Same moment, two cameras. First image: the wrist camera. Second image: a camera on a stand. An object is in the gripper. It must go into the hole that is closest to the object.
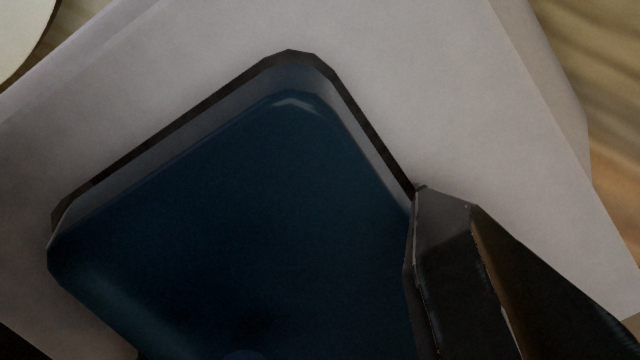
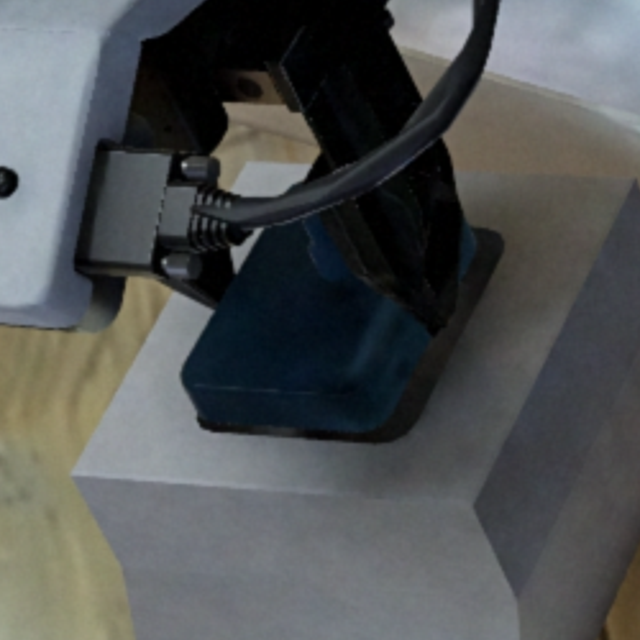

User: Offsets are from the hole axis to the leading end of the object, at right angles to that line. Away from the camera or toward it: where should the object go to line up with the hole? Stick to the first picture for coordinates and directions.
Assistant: Away from it
